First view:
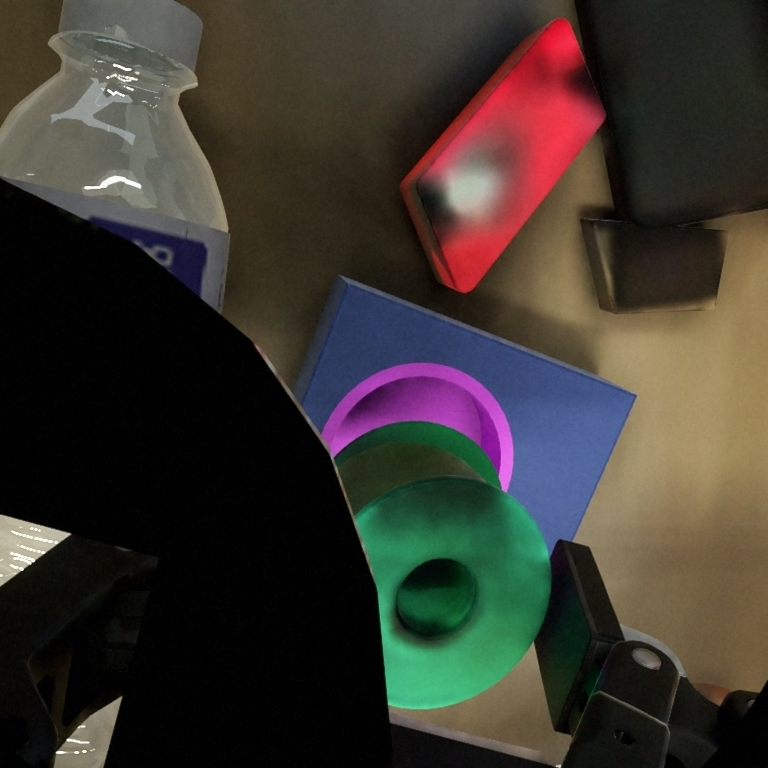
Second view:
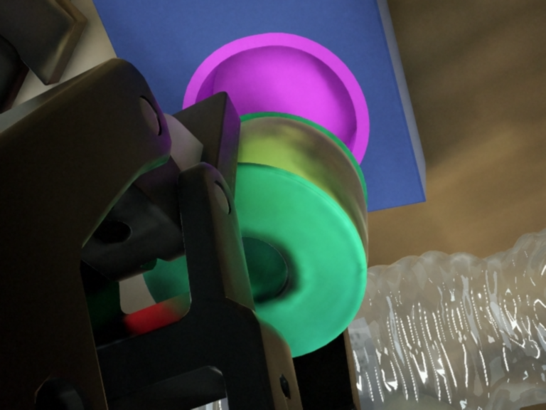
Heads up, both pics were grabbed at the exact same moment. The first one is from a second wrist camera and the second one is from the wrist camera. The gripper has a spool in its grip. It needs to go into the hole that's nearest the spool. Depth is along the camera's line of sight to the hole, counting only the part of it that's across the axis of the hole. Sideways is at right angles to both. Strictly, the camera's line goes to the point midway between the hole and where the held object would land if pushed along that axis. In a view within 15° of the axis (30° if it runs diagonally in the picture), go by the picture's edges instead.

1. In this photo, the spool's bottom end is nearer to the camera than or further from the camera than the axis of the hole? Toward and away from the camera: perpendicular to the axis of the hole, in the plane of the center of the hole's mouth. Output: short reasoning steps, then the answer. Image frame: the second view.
The second view: leading end at [271, 199], hole at [273, 125]
The first view: leading end at [405, 519], hole at [414, 465]
Let g be the gap along the axis, d the offset away from the second view's camera, and s the offset to the right in the second view
s ≈ 8.5 mm
In the second view it looks 17.2 mm out along the axis: 0.43 g + 0.9 d - 0.05 s = 17.2
In the first view it looks 9.8 mm out along the axis: 0.34 g - 0.94 d - 0.04 s = 9.8
Solving: g = 36.2 mm, d = 2.3 mm
Answer: Further
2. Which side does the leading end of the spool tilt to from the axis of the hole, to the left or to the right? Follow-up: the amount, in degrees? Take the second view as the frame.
1° left
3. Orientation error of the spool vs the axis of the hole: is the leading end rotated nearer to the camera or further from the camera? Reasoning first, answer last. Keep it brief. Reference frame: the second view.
Leading end at [271, 199]
30 mm back along its center line: [249, 257]
If it were straight, that would be at [244, 264]
The difference has a component of 8.0 px nearer to the camera
At about 3.62 px/mm, that's 8.0 / 3.62 = 2.2 mm
Its tail end leans asin(2.2 / 30) = 4° that way, so its leading end points further from the camera
Answer: Further
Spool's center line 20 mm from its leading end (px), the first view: [423, 558]
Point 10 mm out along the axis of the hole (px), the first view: [421, 476]
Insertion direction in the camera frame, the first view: [-0.14, -0.20, 0.97]
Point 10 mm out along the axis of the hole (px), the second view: [266, 138]
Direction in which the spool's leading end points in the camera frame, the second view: [0.16, -0.43, 0.89]
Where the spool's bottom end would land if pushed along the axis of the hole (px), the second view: [295, 143]
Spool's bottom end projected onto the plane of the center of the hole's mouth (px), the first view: [384, 473]
